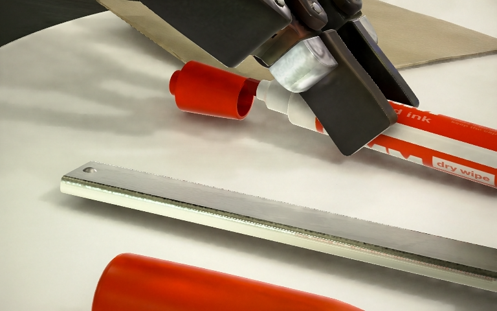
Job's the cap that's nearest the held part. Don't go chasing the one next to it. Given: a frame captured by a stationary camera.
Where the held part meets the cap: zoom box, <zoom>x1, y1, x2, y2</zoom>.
<zoom>210, 30, 320, 140</zoom>
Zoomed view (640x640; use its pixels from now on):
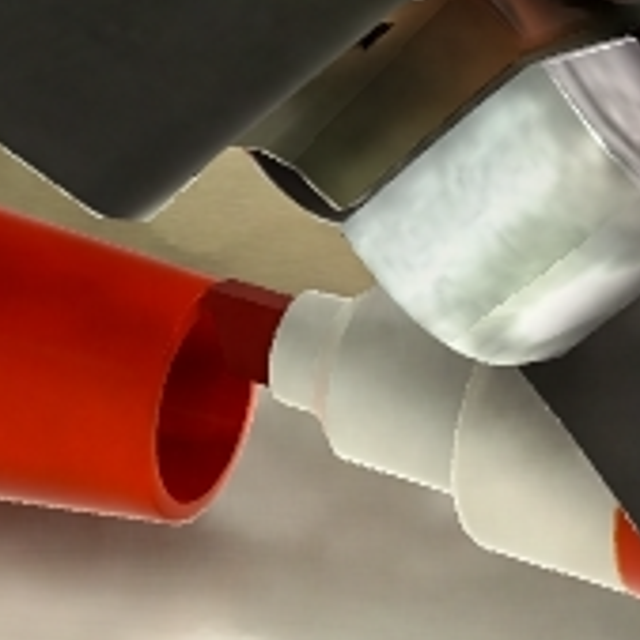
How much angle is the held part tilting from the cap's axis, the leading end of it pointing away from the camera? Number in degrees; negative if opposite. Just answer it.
-0.9
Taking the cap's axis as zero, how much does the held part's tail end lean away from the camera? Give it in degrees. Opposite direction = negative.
0.9
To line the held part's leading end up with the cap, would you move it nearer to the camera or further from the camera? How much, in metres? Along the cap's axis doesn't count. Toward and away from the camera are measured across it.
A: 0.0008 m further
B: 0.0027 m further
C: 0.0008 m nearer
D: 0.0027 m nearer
B
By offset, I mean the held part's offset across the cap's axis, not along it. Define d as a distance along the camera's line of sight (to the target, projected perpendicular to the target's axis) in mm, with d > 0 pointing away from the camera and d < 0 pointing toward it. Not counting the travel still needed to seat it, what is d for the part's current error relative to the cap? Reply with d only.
-2.7
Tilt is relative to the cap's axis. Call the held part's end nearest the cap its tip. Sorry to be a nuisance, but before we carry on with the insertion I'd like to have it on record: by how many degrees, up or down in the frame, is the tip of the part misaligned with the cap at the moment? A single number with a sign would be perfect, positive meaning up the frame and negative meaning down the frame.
+3.0°
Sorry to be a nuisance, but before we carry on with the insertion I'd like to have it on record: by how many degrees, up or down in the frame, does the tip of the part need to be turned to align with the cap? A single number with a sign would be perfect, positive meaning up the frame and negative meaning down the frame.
-3.0°
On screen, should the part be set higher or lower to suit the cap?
lower
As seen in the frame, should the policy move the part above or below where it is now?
Below
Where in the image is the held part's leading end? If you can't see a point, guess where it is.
[213, 306]
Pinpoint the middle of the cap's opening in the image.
[204, 404]
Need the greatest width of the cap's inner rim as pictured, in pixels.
201 px
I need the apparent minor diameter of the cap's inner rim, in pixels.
85 px
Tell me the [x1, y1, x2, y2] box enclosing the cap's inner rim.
[156, 305, 251, 501]
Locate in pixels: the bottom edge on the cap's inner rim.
[181, 502]
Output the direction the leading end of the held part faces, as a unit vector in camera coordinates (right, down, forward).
[-0.88, -0.28, 0.40]
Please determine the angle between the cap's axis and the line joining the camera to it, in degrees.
64.9°
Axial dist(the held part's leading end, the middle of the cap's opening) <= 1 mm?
Yes
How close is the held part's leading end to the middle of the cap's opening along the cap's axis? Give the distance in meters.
0.0004 m
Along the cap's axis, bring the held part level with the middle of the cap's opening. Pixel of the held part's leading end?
[207, 305]
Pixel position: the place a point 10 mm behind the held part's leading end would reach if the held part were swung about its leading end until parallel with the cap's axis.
[364, 341]
